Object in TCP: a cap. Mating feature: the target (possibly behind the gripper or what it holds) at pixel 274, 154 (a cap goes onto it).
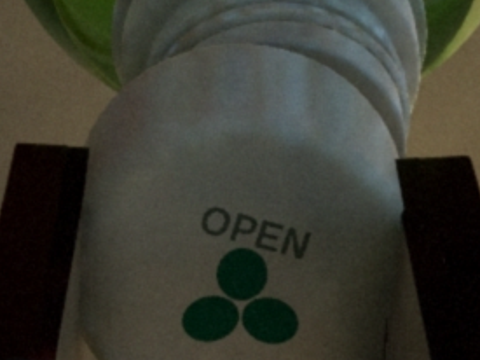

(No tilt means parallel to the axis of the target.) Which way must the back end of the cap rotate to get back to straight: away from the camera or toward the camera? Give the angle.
Away from the camera, 10°

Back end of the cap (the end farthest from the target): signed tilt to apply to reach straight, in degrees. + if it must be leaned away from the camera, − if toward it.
10°

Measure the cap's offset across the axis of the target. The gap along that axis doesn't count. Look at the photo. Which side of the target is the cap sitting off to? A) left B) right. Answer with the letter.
A
